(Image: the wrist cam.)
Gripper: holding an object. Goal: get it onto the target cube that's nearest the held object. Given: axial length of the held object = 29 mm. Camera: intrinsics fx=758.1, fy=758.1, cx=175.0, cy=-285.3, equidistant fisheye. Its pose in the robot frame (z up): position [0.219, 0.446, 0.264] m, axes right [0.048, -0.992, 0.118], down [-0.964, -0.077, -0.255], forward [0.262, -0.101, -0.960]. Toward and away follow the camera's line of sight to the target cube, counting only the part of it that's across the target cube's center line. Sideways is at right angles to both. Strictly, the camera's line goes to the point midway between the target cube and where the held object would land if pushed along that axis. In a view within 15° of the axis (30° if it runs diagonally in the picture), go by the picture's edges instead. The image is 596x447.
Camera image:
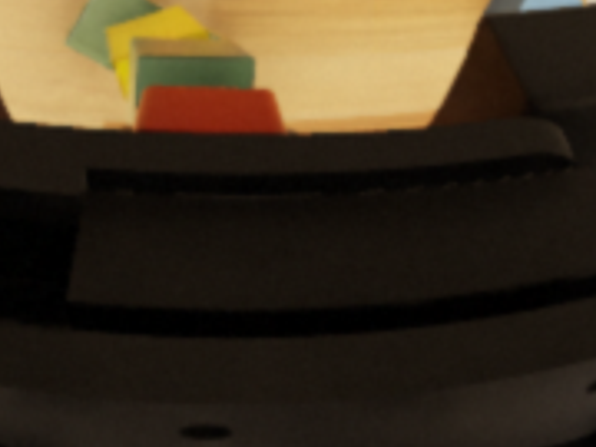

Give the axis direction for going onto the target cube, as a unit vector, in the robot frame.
[0.00, 0.00, -1.00]

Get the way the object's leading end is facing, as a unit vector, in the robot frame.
[0.08, -0.15, -0.99]

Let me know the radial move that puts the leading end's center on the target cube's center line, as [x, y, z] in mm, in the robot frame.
[3.1, 0.2, 0.0]

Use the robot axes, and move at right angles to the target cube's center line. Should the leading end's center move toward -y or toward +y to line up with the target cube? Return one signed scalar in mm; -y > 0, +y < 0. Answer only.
-0.2

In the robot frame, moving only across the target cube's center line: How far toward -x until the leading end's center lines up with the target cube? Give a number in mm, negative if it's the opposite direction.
-3.1

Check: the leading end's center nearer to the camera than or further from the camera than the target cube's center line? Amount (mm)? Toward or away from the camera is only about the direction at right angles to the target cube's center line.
Further, 2.8 mm

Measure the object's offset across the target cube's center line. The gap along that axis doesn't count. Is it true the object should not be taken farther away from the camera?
Yes
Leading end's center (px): [206, 146]
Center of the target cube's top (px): [194, 113]
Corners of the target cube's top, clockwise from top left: [137, 54], [257, 56], [250, 167], [131, 167]
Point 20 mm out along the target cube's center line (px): [207, 136]
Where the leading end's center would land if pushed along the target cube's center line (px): [195, 125]
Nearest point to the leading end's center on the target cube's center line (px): [206, 133]
